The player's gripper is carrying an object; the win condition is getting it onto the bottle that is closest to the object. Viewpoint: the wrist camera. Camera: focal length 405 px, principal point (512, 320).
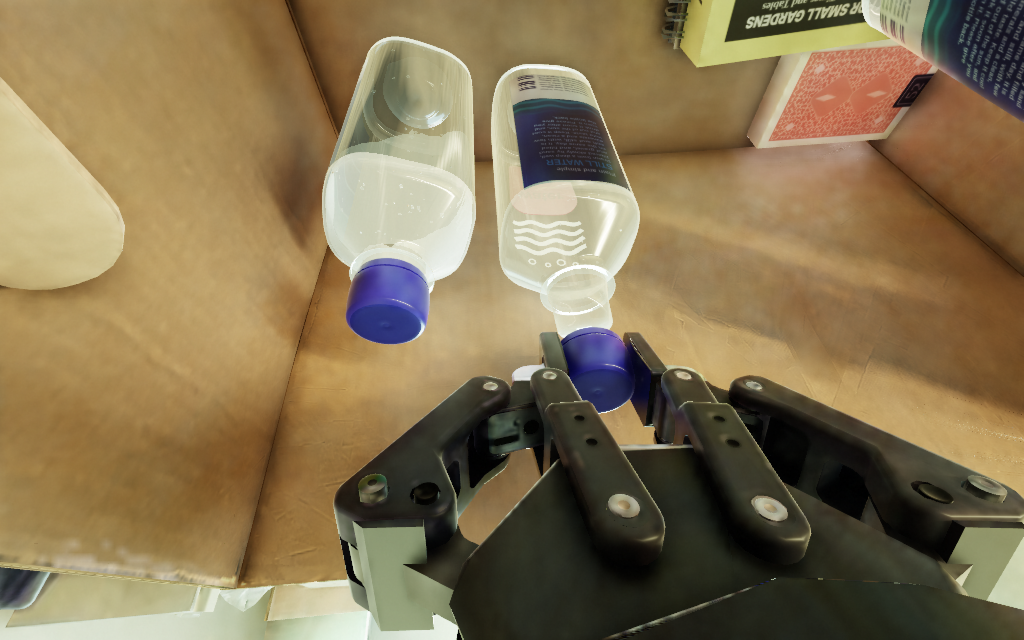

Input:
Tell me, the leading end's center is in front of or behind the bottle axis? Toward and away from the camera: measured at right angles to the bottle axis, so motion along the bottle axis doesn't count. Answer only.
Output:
behind
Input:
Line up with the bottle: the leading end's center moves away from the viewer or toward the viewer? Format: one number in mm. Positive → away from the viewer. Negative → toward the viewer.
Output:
-6.2
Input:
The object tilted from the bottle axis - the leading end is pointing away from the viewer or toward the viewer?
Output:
away
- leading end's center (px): (589, 351)
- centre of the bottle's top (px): (584, 326)
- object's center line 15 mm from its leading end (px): (595, 378)
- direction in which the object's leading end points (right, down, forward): [0.00, -0.64, 0.77]
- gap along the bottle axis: 8.7 mm
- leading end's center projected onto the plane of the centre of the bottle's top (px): (585, 334)
